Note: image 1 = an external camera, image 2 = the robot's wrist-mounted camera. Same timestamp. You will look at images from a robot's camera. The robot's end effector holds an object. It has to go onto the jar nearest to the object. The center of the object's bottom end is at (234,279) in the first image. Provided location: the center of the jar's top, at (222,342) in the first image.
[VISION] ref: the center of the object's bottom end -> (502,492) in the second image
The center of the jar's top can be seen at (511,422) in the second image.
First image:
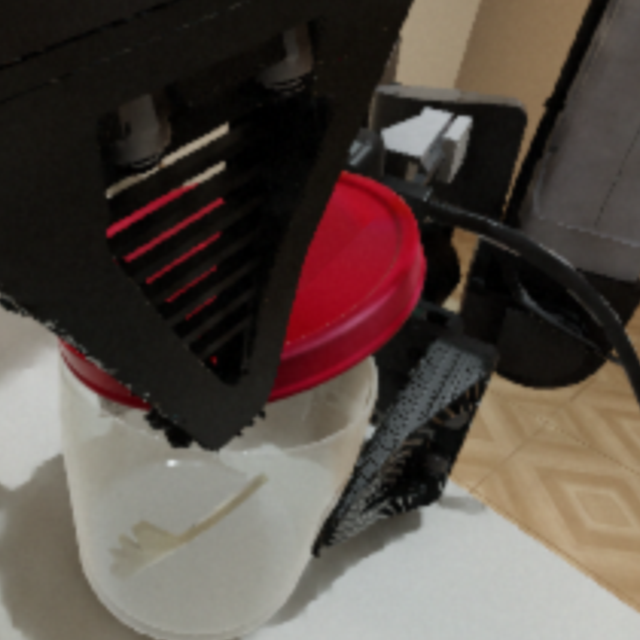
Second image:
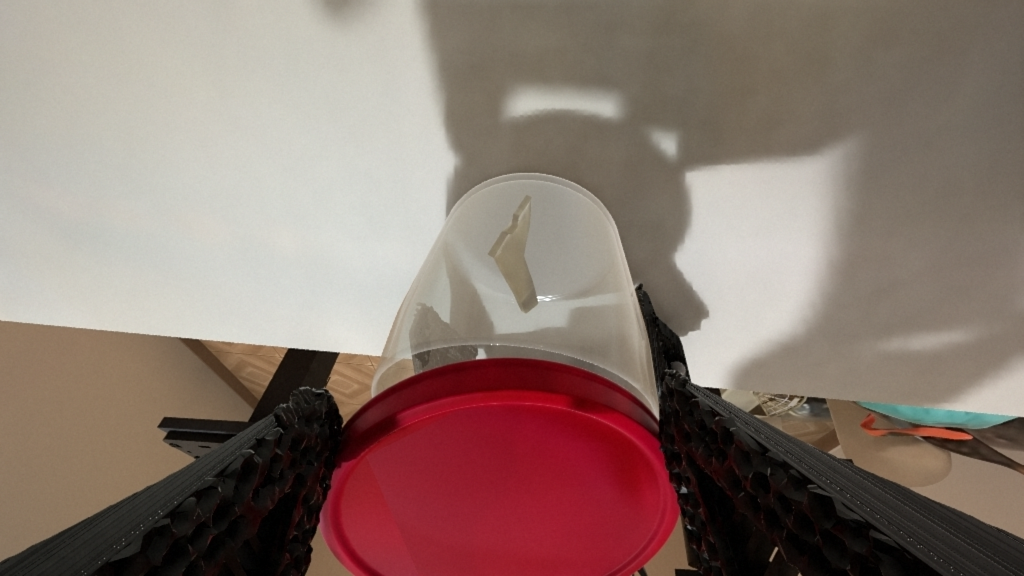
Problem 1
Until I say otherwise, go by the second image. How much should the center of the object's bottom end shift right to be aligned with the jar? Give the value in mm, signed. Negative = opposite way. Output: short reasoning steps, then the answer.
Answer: Leading end at (502,492), jar at (511,422)
Gap along the axis ≈ 21.0 mm
Pushed straight on, it lands at (510,422)
Its miss has a component of 1.3 px left
Scale that way ≈ 3.08 px/mm
Offset = 1.3 / 3.08 = 0.4 mm
Answer: 0.4

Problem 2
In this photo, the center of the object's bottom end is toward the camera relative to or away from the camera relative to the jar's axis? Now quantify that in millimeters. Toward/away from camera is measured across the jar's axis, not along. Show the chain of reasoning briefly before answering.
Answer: The second image: leading end at (502,492), jar at (511,422)
The first image: leading end at (234,279), jar at (222,342)
Let g be the gap along the axis, d the offset away from the second image's camera, and s the offset to the right in the second image
s ≈ -0.4 mm
In the second image it looks 19.4 mm out along the axis: 0.92 g + 0.39 d = 19.4
In the first image it looks 0.4 mm across the axis (right is positive): 0.73 d - 0.68 s = 0.4
Solving: g = 21.0 mm, d = 0.2 mm
Answer: away, 0.2 mm

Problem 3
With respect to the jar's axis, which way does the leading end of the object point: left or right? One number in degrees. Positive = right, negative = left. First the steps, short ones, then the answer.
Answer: Leading end at (502,492)
10 mm back along its center line: (503,526)
If it were straight, that would be at (498,531)
The difference has a component of 4.7 px right
At about 3.68 px/mm, that's 4.7 / 3.68 = 1.3 mm
Its tail end leans asin(1.3 / 10) = 7° that way, so its leading end points left
Answer: -7

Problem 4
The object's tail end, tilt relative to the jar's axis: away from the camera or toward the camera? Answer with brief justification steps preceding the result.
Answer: If it were straight, the object would be seen about 75° from end-on
It's seen about 55° from end-on
Its tail end leans 75 - 55 = 20° toward the camera, so its leading end points away from the camera
Answer: toward
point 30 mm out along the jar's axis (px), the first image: (237,248)
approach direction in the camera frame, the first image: [-0.14, 0.86, 0.49]
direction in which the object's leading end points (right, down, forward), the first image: [0.22, 0.78, 0.58]
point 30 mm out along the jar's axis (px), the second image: (500,527)
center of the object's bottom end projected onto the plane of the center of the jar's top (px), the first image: (224,343)

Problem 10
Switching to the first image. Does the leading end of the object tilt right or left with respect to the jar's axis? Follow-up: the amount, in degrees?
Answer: right, 20°

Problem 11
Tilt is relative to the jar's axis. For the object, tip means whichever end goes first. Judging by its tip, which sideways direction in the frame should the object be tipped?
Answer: Left
